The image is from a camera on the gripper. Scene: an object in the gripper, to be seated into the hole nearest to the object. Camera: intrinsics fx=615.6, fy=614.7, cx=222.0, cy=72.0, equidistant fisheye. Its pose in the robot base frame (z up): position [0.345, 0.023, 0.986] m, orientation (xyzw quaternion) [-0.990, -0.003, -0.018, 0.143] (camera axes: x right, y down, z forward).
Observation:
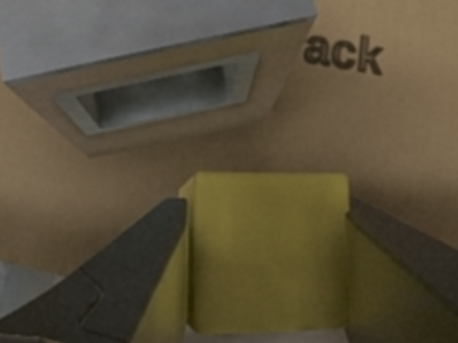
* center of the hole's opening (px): [161, 99]
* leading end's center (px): [256, 180]
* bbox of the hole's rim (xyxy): [74, 61, 239, 129]
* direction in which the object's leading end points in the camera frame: [0.00, -0.96, 0.28]
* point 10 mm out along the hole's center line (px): [173, 152]
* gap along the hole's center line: 18 mm
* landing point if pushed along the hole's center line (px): [232, 83]
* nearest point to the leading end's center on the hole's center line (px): [183, 197]

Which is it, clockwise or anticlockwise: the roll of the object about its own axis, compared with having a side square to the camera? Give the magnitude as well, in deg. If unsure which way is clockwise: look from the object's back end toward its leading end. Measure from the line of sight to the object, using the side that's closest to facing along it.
clockwise, 13°

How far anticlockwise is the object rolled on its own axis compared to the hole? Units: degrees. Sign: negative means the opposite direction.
-7

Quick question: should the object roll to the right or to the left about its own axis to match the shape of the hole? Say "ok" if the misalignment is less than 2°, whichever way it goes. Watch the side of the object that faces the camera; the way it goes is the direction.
left

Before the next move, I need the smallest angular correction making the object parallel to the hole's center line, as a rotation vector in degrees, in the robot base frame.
[0, 0, 13]

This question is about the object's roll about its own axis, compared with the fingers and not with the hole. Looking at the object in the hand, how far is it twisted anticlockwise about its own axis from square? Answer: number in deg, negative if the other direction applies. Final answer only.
-8

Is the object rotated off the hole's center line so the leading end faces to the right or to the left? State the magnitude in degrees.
right, 13°

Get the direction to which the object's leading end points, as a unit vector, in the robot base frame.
[0.00, 1.00, 0.00]
